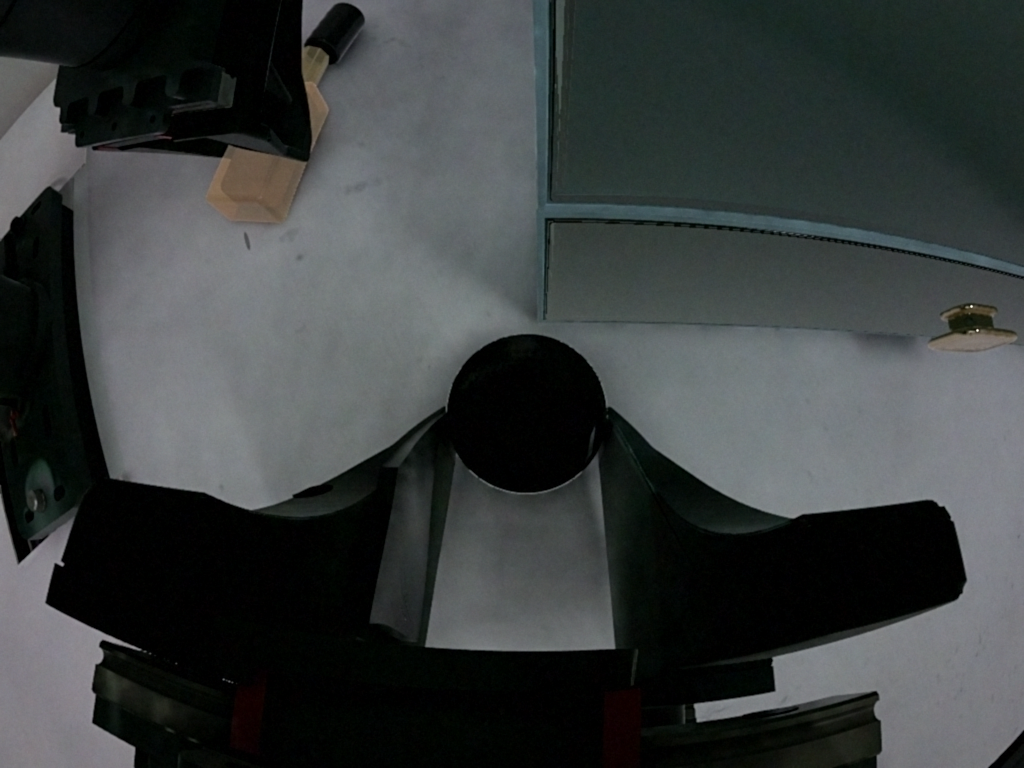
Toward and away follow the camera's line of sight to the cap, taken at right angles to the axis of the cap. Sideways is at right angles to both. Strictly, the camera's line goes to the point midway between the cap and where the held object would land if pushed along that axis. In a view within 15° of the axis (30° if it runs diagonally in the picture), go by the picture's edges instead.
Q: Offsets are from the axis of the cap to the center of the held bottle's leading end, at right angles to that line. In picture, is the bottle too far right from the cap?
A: No
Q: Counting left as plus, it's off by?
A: 1.7 mm
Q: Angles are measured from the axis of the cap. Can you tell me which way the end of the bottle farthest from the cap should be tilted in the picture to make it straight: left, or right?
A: Left
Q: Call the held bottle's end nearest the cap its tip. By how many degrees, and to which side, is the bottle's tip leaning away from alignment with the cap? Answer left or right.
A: 5 degrees, left
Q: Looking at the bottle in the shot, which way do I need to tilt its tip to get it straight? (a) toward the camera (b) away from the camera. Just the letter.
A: a
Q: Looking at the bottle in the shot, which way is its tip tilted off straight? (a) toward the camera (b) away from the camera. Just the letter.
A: b
